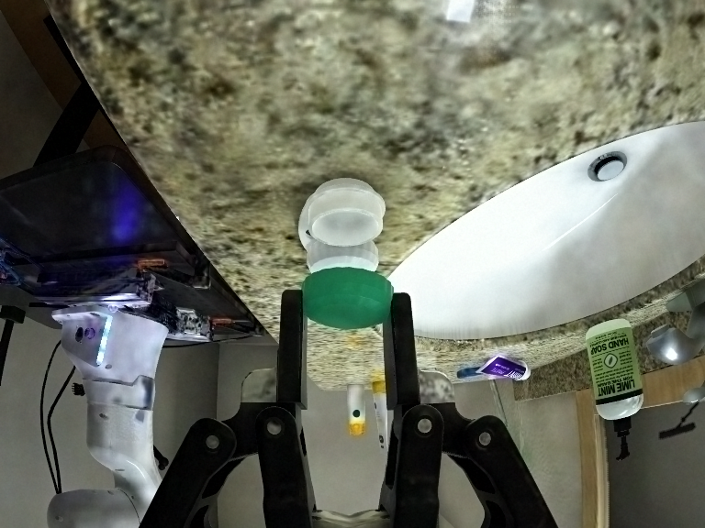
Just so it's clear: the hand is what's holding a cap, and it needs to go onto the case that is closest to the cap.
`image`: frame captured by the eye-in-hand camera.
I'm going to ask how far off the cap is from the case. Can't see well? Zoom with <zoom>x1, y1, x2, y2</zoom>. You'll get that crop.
<zoom>280, 160, 440, 320</zoom>
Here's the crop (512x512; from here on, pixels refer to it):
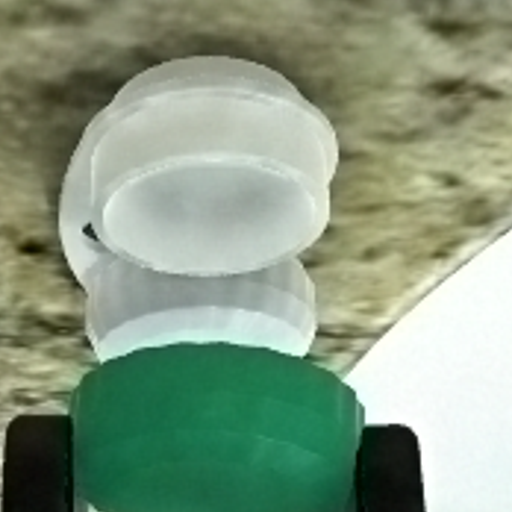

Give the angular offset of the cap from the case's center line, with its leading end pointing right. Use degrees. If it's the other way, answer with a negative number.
4

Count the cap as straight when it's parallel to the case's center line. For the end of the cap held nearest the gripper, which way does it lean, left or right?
left

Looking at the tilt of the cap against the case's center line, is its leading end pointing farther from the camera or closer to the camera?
farther

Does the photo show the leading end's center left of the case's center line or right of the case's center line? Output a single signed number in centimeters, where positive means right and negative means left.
0.0

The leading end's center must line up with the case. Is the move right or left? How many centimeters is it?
0.0 cm

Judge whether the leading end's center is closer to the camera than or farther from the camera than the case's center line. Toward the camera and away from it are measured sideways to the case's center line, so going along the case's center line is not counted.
farther

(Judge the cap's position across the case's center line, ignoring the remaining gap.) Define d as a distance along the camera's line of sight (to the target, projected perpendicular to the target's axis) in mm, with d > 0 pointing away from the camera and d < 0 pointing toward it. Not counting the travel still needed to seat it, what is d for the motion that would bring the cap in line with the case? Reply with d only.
-4
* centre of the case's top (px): [210, 220]
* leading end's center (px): [217, 416]
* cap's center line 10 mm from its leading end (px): [212, 501]
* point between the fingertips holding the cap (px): [212, 448]
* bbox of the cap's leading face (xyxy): [68, 339, 365, 476]
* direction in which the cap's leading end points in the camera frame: [0.04, -0.85, 0.52]
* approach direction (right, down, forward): [-0.03, -0.91, 0.42]
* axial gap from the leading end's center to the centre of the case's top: 2.2 cm
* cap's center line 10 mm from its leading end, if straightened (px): [219, 505]
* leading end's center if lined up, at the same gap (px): [215, 402]
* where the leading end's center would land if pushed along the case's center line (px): [211, 238]
